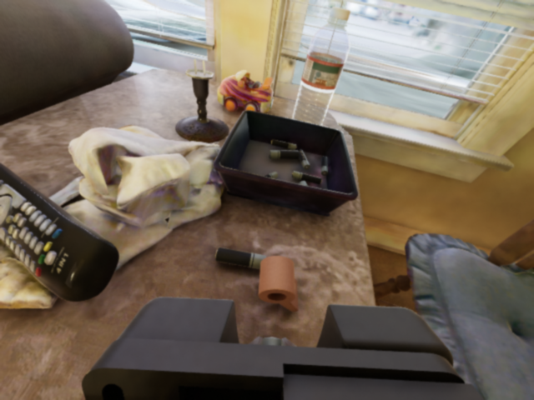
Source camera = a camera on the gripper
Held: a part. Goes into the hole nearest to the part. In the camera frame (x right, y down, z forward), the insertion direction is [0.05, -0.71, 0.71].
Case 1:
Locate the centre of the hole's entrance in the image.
[276, 296]

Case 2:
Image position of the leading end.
[272, 337]

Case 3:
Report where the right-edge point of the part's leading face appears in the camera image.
[282, 338]

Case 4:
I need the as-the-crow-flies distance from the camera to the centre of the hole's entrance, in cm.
18.5 cm

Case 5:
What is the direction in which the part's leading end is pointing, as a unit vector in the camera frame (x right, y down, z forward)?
[0.06, -0.71, 0.70]

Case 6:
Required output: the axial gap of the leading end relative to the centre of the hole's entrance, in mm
29 mm

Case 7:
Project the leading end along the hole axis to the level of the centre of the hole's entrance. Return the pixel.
[273, 294]

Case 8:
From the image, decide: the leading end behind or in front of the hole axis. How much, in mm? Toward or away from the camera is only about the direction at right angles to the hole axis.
in front, 5 mm

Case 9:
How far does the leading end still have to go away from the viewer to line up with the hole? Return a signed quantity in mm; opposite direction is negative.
5

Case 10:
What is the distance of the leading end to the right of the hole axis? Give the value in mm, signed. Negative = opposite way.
-3
